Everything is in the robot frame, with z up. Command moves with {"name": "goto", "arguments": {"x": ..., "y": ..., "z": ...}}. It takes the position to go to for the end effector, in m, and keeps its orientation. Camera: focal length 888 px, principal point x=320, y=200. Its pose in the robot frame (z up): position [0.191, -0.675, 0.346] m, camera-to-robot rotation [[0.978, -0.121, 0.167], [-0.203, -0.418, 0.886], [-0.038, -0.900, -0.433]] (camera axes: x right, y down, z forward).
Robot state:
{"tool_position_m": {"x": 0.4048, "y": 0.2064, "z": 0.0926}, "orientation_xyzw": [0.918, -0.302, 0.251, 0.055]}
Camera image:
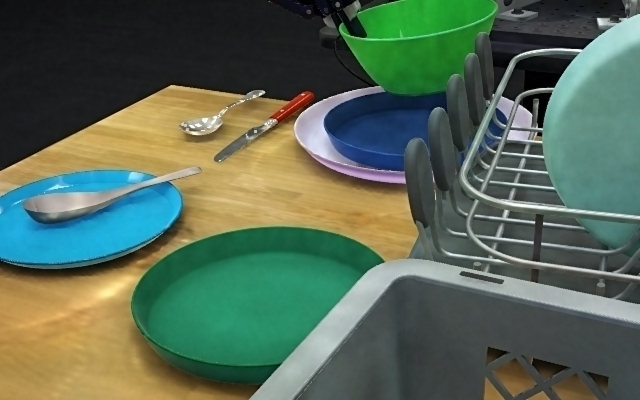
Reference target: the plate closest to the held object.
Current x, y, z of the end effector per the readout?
{"x": 0.4048, "y": 0.2064, "z": 0.0926}
